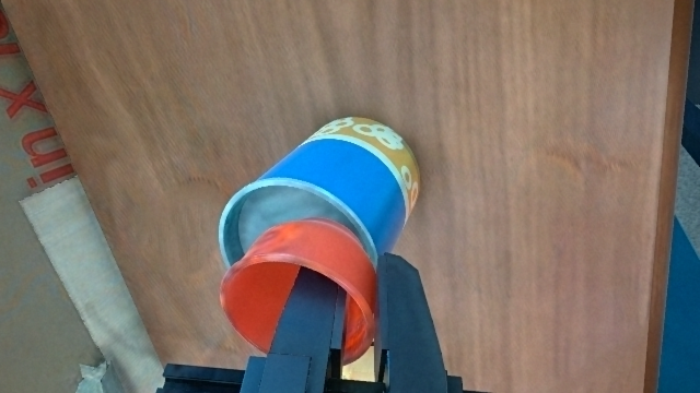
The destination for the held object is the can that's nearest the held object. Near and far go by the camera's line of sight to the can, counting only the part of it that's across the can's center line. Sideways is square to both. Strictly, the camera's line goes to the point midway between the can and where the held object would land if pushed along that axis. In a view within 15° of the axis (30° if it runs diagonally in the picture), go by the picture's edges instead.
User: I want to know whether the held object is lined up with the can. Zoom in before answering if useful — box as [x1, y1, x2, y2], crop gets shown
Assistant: [140, 33, 500, 393]
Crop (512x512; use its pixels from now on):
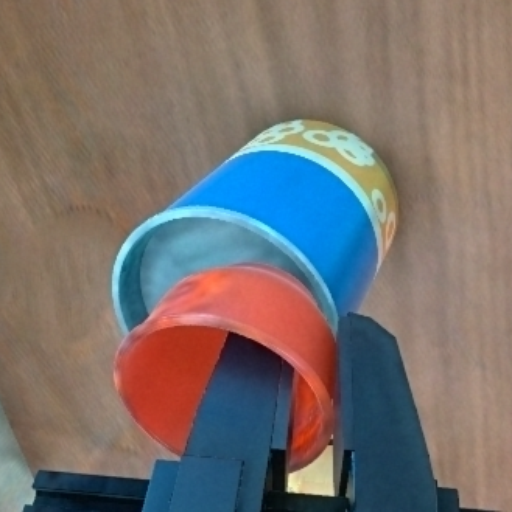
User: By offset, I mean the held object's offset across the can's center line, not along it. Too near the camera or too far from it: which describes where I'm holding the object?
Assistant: Too near the camera.
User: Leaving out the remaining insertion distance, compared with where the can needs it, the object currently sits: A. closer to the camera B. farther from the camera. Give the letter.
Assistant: A
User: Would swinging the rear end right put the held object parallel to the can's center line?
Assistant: No
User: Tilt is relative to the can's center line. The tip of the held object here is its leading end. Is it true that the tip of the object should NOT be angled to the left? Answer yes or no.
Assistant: yes
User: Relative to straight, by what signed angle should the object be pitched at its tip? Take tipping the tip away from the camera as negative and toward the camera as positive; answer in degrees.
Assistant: -3°
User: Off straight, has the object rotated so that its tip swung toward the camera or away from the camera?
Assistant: Toward the camera
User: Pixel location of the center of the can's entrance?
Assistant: [219, 322]
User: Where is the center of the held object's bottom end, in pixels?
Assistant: [262, 306]
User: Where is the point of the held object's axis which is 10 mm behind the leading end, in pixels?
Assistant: [250, 333]
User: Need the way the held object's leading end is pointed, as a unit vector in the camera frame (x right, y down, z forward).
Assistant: [0.24, -0.55, 0.80]
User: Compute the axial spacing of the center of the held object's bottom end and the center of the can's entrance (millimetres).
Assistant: 3 mm
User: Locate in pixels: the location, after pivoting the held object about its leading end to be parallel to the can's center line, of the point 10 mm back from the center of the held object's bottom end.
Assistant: [246, 328]
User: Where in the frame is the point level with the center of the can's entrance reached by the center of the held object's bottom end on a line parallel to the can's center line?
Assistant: [267, 299]
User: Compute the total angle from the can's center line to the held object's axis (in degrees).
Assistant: 9°
